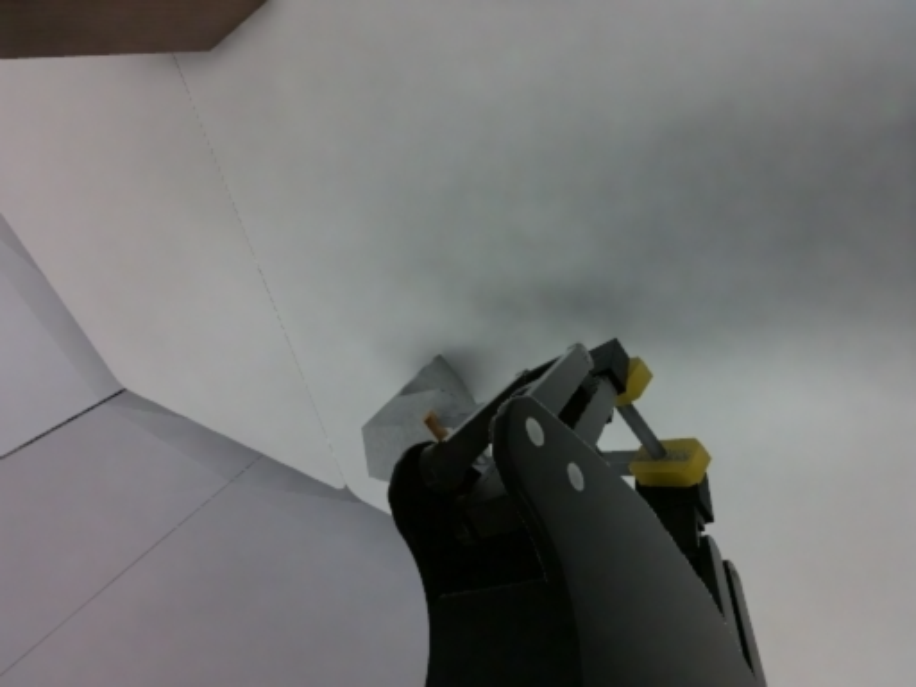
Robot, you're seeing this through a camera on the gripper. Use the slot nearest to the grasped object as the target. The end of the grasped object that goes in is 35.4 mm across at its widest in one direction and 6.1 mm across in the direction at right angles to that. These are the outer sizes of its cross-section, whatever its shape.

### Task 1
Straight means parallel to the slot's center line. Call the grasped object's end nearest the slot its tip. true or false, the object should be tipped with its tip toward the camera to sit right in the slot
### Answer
true
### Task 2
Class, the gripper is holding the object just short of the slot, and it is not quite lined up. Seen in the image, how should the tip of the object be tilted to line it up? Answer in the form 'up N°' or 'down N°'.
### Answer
up 4°
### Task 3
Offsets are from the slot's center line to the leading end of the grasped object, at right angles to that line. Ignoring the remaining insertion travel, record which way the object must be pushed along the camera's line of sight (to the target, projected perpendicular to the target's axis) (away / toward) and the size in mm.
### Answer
Toward, 2.1 mm
